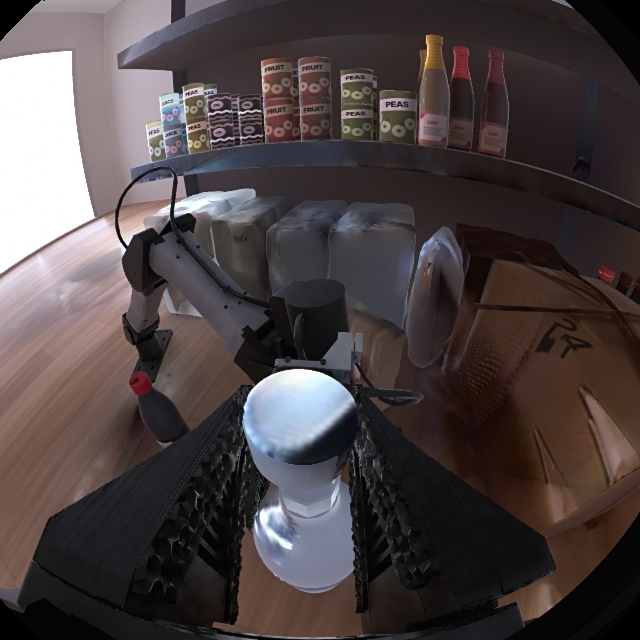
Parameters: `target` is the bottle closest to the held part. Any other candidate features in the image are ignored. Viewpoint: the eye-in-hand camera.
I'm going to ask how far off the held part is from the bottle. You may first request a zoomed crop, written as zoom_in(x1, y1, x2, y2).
zoom_in(210, 380, 380, 550)
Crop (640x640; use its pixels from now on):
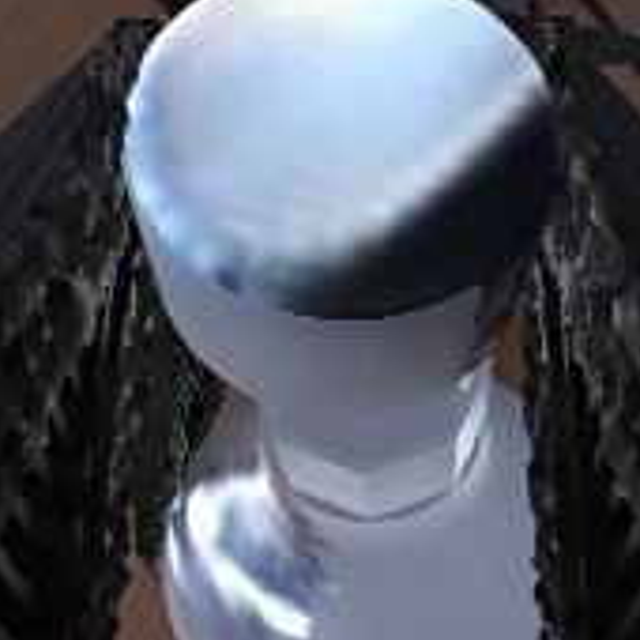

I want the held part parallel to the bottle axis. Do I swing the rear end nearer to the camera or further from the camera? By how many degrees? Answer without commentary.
Further, 2 deg

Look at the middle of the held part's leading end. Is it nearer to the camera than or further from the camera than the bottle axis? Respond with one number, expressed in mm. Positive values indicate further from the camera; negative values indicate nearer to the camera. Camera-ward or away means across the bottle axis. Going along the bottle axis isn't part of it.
-3

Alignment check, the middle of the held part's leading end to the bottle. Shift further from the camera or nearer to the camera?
Further

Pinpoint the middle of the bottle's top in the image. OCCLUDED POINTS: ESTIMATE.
(362, 358)

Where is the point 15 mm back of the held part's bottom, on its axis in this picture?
(338, 165)

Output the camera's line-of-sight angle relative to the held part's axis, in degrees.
28 deg

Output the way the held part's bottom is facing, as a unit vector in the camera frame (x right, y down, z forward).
[-0.05, 0.79, 0.61]

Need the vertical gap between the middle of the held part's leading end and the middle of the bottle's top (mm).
34 mm

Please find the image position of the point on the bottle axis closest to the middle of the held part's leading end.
(340, 219)

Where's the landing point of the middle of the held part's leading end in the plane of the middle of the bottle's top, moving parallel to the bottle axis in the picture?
(362, 383)

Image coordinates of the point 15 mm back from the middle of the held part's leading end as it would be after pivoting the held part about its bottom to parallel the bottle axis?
(325, 161)

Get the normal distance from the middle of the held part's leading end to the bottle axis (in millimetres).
3 mm
